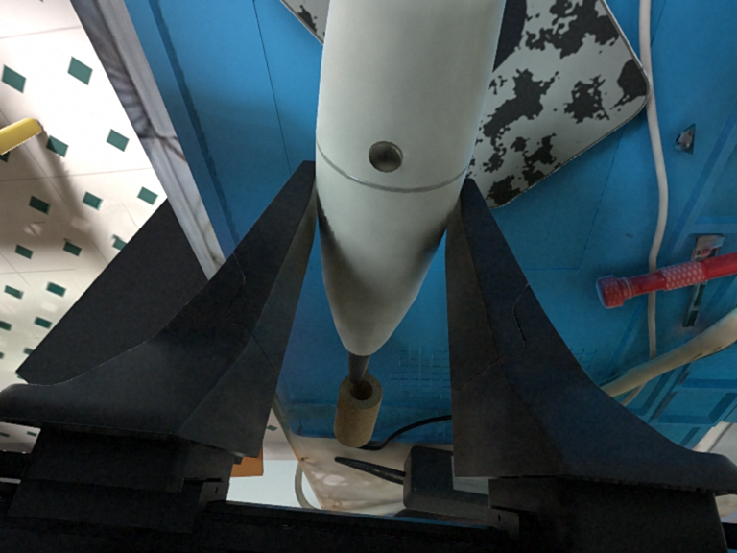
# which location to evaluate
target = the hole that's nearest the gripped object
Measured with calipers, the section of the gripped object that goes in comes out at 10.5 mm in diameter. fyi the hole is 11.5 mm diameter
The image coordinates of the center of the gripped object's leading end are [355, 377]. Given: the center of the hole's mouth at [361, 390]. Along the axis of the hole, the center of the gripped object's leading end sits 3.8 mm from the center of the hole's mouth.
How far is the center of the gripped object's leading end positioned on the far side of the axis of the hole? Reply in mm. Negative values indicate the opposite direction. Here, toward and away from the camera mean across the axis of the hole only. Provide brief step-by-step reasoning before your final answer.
Leading end at [355, 377], hole at [361, 390]
Gap along the axis ≈ 3.8 mm
Pushed straight in, it lands at [354, 382]
Its miss has a component of 6.2 px away from the camera
Scale that way ≈ 1.77 px/mm
Offset = 6.2 / 1.77 = 3.5 mm
Final answer: 3.5
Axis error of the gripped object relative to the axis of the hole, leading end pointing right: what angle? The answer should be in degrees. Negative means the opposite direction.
0
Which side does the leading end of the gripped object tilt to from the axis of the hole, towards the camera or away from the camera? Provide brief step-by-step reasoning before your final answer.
If it were straight, the gripped object would be seen about 35° from end-on
It's seen about 24° from end-on
Its back end leans 35 - 24 = 11° towards the camera, so its leading end points away from the camera
Final answer: away
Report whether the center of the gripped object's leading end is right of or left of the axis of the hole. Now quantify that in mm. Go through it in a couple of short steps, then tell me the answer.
Leading end at [355, 377], hole at [361, 390]
Gap along the axis ≈ 3.8 mm
Pushed straight in, it lands at [354, 382]
Its miss has a component of 8.1 px left
Scale that way ≈ 2.06 px/mm
Offset = 8.1 / 2.06 = 3.9 mm
Final answer: 3.9 mm left
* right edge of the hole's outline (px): [373, 392]
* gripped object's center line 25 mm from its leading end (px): [359, 354]
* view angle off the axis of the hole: 34°
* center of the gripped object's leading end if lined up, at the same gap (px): [362, 385]
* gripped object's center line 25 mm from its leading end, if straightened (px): [361, 345]
